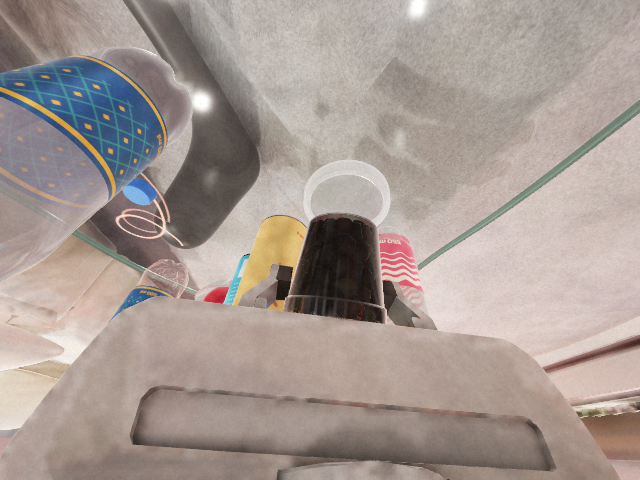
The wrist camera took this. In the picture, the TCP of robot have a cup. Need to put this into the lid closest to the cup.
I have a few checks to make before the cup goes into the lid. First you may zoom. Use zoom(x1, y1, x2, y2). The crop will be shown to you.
zoom(210, 90, 450, 330)
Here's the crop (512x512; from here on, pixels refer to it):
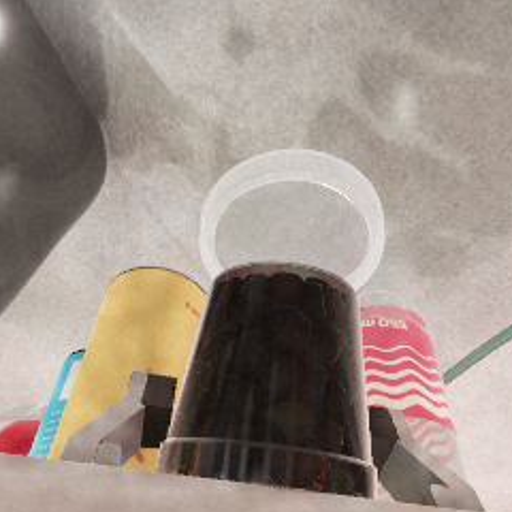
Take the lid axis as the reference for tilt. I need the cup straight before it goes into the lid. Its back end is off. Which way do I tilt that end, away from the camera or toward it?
Toward the camera.
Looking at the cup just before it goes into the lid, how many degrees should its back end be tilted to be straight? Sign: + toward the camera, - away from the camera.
+21°
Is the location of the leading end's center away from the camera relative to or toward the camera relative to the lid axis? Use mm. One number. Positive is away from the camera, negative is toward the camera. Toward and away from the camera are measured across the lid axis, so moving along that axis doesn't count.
0.3
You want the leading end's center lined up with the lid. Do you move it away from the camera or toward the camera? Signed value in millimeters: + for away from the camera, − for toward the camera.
-0.3
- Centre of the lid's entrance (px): x=290, y=250
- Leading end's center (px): x=282, y=295
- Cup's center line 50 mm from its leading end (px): x=268, y=442
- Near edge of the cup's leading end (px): x=278, y=260
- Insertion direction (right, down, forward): [0.07, -0.74, 0.67]
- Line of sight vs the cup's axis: 66 degrees
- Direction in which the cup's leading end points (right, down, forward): [0.12, -0.93, 0.35]
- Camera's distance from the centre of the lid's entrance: 18.6 cm
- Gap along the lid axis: 23.3 mm
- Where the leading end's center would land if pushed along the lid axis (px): x=282, y=251
